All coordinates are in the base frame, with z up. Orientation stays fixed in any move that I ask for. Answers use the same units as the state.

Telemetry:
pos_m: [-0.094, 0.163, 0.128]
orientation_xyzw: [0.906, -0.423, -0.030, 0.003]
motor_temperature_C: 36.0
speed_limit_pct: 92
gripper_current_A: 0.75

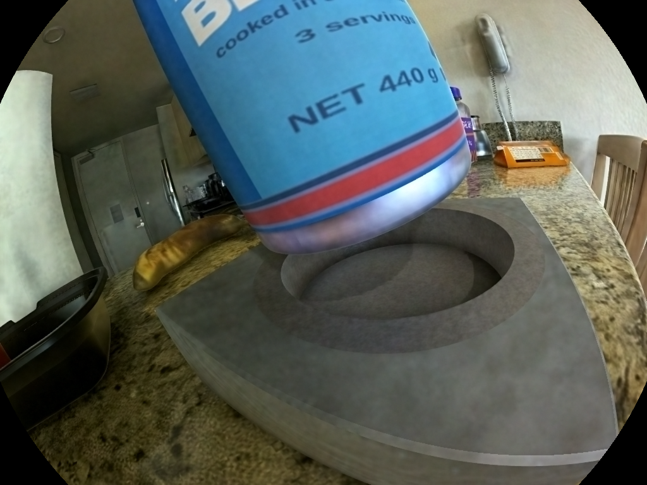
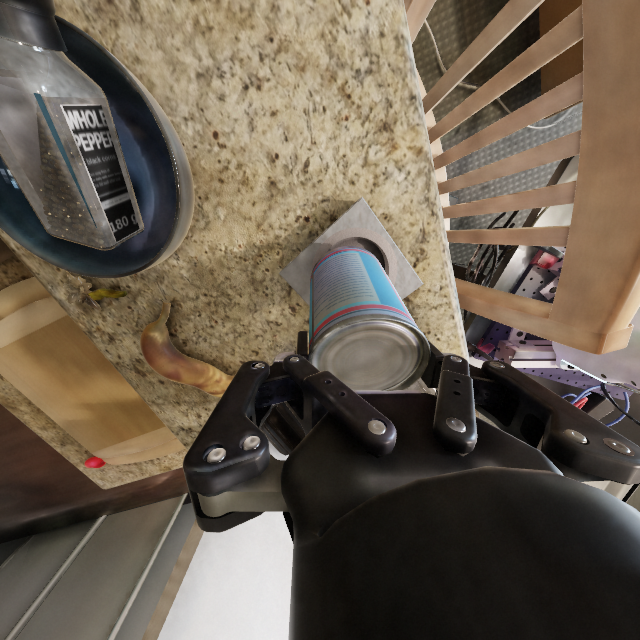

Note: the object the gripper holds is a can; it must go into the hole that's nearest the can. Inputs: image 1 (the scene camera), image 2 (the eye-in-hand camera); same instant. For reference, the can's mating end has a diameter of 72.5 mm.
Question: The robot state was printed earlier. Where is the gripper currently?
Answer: [-0.094, 0.163, 0.128]
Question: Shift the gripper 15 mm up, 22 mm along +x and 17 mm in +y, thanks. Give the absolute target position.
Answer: [-0.072, 0.180, 0.143]
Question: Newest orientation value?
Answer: [0.906, -0.423, -0.030, 0.003]
